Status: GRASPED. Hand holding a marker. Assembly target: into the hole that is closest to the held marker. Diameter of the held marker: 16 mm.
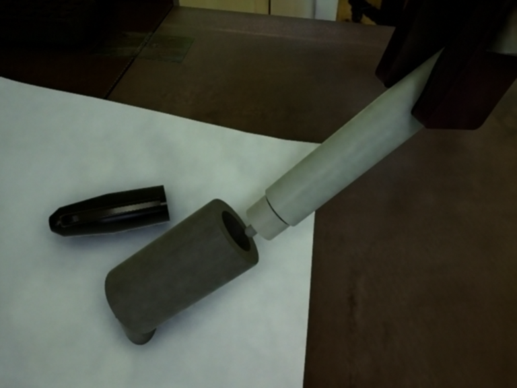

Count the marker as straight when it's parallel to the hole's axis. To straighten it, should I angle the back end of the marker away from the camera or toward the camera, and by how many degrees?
Away from the camera, 6 degrees
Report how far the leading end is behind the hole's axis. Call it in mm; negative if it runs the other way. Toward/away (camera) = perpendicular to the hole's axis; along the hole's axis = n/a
2.2
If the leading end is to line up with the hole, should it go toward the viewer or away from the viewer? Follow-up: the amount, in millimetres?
toward, 2.2 mm
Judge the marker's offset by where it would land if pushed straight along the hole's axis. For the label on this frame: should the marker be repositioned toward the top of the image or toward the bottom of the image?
Top
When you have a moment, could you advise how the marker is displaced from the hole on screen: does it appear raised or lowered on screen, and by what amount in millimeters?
Lowered, 3.1 mm
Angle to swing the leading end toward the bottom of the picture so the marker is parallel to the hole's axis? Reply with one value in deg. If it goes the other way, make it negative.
-5
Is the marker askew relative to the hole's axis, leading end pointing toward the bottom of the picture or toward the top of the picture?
down
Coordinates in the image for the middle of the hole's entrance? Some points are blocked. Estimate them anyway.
x=236, y=230
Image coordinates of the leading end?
x=246, y=234
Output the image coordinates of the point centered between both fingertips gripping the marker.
x=422, y=101
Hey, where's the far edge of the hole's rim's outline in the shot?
x=242, y=227
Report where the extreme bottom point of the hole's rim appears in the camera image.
x=249, y=251
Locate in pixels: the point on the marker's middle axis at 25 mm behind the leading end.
x=300, y=192
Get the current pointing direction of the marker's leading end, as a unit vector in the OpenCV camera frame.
[-0.74, 0.60, 0.31]
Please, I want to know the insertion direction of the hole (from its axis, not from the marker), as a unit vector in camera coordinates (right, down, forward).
[-0.81, 0.55, 0.21]
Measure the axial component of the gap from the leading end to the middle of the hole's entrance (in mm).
1.6 mm
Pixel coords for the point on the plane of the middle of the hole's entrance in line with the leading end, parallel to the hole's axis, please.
x=242, y=237
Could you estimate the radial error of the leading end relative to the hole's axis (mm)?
3.8 mm
